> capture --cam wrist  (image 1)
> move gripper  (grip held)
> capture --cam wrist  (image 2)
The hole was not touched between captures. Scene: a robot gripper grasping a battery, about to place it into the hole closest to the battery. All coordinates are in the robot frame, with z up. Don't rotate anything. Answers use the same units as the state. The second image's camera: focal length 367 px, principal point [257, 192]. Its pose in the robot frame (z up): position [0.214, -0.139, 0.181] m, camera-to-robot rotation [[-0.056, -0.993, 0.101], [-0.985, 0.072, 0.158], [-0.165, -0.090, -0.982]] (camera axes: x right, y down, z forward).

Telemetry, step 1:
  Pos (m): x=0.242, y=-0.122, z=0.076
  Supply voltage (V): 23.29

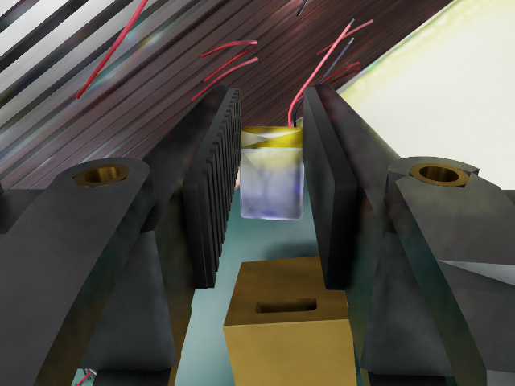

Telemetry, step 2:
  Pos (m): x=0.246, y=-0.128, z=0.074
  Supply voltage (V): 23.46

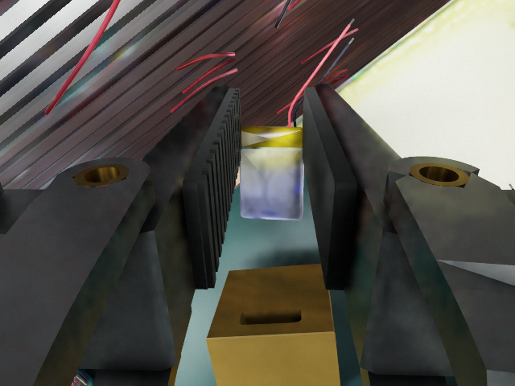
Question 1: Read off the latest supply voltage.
23.46 V

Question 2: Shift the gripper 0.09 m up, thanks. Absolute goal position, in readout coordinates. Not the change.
x=0.246, y=-0.128, z=0.164

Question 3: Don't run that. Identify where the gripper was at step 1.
x=0.242, y=-0.122, z=0.076

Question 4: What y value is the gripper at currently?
-0.128 m
